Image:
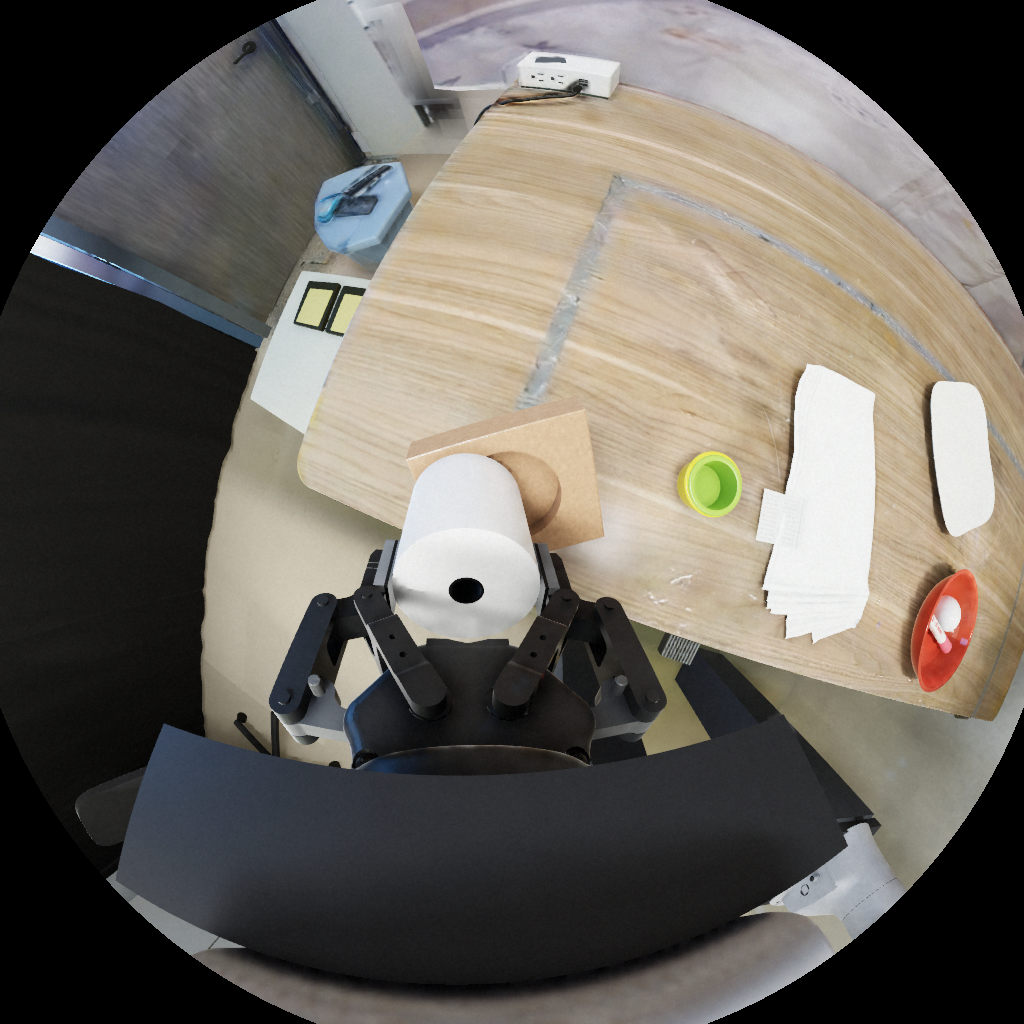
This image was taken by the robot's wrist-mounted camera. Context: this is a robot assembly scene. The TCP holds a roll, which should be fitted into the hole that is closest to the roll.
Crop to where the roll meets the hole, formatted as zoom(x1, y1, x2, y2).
zoom(310, 330, 620, 640)
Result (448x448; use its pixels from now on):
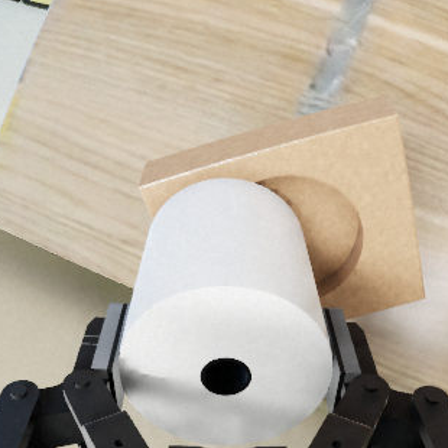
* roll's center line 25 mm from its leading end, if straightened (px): (225, 284)
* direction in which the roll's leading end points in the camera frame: [-0.10, -0.52, 0.85]

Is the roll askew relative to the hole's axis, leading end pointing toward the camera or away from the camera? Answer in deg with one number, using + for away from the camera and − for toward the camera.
3.3

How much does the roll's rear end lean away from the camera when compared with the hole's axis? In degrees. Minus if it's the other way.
-3.3
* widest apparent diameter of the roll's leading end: 157 px
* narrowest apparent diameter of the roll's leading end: 136 px
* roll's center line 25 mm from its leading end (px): (225, 282)
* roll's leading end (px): (225, 251)

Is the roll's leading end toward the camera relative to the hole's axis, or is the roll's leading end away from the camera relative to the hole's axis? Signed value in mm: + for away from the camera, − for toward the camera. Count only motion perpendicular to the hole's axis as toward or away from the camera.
-3.3

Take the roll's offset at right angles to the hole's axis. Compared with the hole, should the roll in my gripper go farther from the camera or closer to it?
It should go farther from the camera.
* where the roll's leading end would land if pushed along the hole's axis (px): (225, 245)
